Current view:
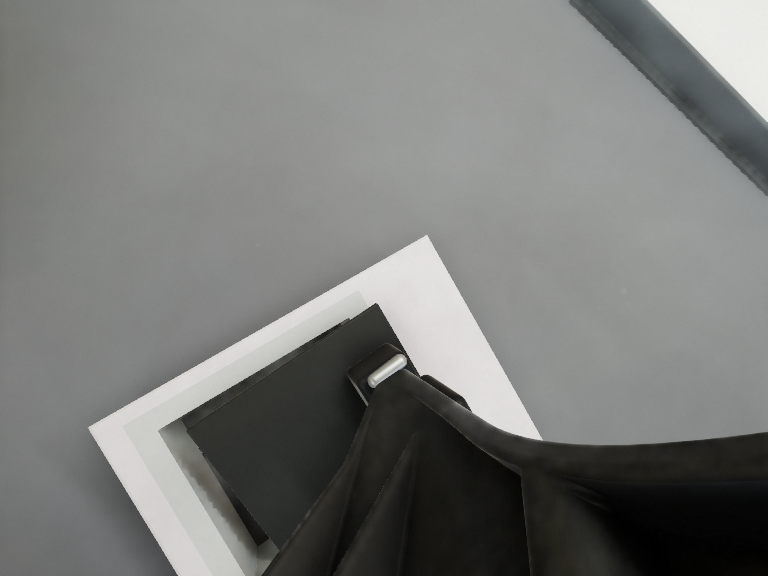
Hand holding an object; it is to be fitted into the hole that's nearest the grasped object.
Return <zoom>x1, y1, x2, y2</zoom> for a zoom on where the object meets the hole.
<zoom>0, 106, 470, 576</zoom>
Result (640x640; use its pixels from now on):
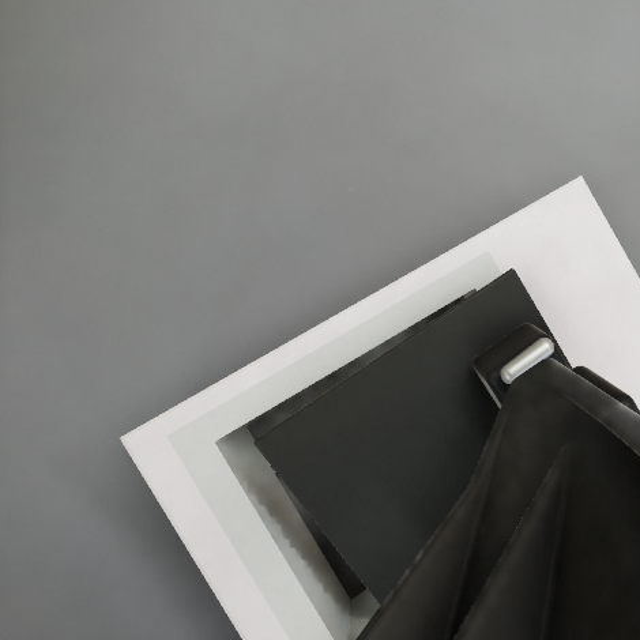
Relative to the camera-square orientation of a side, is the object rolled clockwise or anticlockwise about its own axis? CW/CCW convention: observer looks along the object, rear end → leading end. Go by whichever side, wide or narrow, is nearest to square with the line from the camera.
Anticlockwise
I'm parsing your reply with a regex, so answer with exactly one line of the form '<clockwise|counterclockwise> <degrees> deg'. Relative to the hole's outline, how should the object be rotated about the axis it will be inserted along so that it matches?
clockwise 3 deg
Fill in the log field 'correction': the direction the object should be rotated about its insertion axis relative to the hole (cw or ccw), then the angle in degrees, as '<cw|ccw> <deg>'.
cw 3
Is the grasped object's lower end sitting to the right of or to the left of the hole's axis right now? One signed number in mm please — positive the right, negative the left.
+10
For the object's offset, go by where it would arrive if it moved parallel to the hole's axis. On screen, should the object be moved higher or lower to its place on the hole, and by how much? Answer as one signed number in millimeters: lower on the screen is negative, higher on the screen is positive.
-6 mm
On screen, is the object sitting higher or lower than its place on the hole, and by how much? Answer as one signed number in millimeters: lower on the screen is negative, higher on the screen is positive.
+6 mm
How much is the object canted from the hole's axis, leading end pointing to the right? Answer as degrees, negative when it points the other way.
-7
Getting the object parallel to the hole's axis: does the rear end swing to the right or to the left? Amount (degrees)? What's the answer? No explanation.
7° left
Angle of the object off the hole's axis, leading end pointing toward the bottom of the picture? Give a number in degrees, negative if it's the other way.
-10
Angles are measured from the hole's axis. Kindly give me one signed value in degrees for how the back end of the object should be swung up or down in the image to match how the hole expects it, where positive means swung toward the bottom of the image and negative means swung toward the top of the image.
-10°
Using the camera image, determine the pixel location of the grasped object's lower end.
(454,444)
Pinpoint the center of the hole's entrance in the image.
(413,465)
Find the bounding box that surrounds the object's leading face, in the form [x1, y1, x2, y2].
[253, 267, 618, 623]
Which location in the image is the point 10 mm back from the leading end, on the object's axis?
(463,461)
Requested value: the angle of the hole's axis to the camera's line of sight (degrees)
14
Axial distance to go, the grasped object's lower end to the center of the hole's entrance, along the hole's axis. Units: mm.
Can't tell exactly when looking along the axis: about 3 to 22 mm. A look from the side would help.
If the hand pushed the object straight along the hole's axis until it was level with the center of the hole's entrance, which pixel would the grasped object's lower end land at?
(450,438)
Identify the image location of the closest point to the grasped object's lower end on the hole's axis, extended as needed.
(414,473)
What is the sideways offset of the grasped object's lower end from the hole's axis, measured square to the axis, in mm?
11
